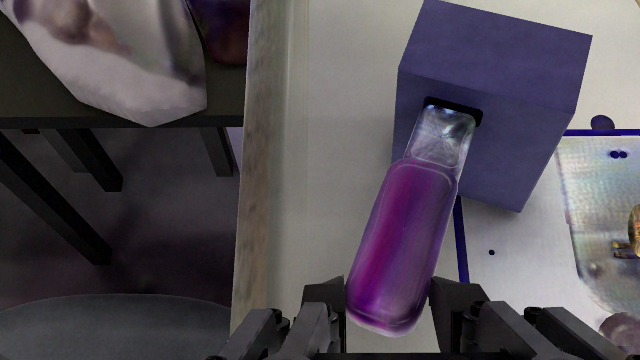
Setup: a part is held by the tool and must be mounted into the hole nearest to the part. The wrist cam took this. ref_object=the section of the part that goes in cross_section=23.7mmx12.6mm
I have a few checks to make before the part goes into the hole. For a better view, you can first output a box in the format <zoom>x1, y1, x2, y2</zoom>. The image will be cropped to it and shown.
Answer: <zoom>300, 20, 600, 320</zoom>
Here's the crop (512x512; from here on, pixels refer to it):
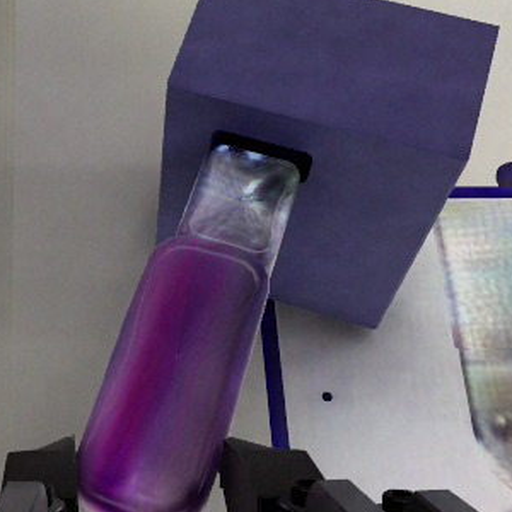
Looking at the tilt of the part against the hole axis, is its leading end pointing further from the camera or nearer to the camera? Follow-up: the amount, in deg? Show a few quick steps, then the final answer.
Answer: If it were straight, the part would be seen about 57° from end-on
It's seen about 50° from end-on
Its back end leans 57 - 50 = 7° nearer to the camera, so its leading end points further from the camera
Answer: Further, 7 degrees
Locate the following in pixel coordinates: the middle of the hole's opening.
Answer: x=259, y=157
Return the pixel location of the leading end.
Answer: x=254, y=164
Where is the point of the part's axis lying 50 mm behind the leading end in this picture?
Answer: x=199, y=327
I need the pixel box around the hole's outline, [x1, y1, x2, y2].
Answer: [207, 127, 314, 185]
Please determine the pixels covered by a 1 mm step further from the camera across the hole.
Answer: 2.2
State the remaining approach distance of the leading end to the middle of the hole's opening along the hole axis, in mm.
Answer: 1.5 mm
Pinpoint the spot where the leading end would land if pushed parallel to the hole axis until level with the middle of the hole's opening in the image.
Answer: x=255, y=159
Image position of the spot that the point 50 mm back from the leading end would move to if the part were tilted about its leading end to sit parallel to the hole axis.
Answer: x=196, y=340
